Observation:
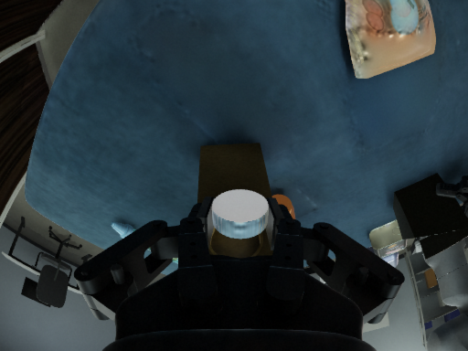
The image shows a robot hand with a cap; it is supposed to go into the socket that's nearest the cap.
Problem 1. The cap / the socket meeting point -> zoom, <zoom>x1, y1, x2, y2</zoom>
<zoom>190, 180, 300, 290</zoom>
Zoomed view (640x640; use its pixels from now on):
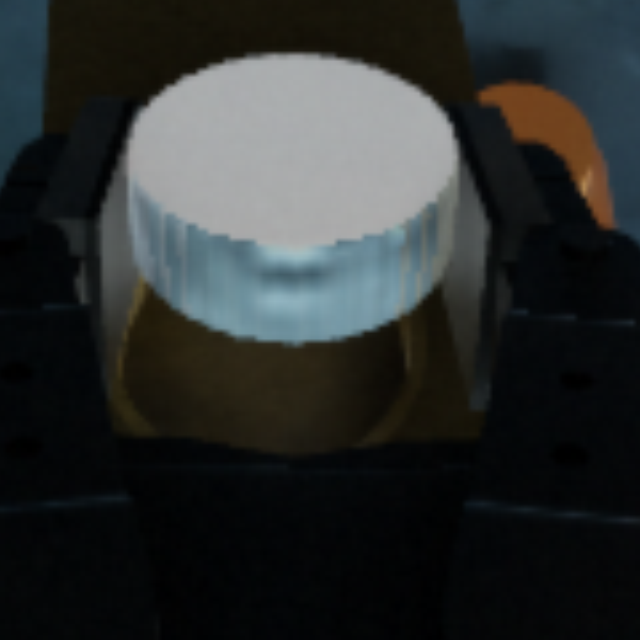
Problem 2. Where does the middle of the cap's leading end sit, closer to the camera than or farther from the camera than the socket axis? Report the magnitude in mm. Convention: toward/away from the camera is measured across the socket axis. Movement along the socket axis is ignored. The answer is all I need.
4.2 mm farther
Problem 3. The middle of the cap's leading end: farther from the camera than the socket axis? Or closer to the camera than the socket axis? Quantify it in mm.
4.2 mm farther
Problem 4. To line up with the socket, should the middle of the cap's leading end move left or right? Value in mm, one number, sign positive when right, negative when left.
-3.5
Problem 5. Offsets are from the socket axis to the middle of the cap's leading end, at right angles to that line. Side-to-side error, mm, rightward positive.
3.5 mm
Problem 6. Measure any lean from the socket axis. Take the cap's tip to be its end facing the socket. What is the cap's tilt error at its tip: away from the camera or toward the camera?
The tip is off by 21° toward the camera.
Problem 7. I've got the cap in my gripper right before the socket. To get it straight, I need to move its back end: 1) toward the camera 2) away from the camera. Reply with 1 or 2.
1
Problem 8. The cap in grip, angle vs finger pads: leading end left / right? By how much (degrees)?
0 degrees
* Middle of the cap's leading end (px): (291, 231)
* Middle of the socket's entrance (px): (263, 335)
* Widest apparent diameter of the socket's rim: 295 px
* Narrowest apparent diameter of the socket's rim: 263 px
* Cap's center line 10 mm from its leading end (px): (293, 166)
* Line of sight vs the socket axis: 25 degrees
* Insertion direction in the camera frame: [0.01, 0.66, 0.75]
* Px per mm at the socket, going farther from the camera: 6.7
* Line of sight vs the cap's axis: 50 degrees
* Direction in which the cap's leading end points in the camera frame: [0.00, 0.88, 0.47]
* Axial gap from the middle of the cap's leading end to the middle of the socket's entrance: 21.2 mm
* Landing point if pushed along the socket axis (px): (289, 308)
